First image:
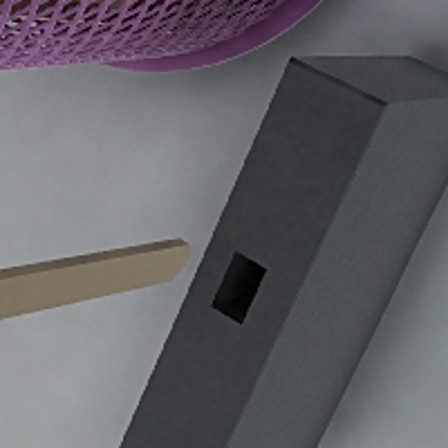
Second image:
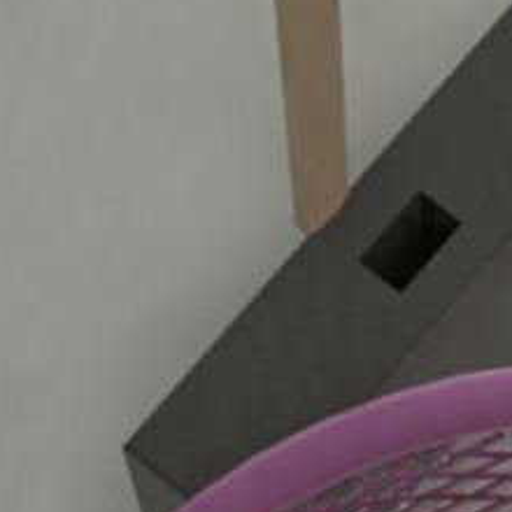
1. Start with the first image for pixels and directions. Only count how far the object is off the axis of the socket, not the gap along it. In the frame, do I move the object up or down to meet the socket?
down
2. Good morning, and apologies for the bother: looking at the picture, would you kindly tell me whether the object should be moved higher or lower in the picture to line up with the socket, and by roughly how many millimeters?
Lower, by 5.1 mm
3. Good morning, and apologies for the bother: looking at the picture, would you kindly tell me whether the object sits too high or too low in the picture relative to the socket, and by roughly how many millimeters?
Too high, by 5.1 mm
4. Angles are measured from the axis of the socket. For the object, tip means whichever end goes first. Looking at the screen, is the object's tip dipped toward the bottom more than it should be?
Yes
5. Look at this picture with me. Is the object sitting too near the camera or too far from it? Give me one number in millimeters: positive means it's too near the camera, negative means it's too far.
+6.9 mm
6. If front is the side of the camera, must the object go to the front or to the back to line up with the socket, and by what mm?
To the back, 6.9 mm.
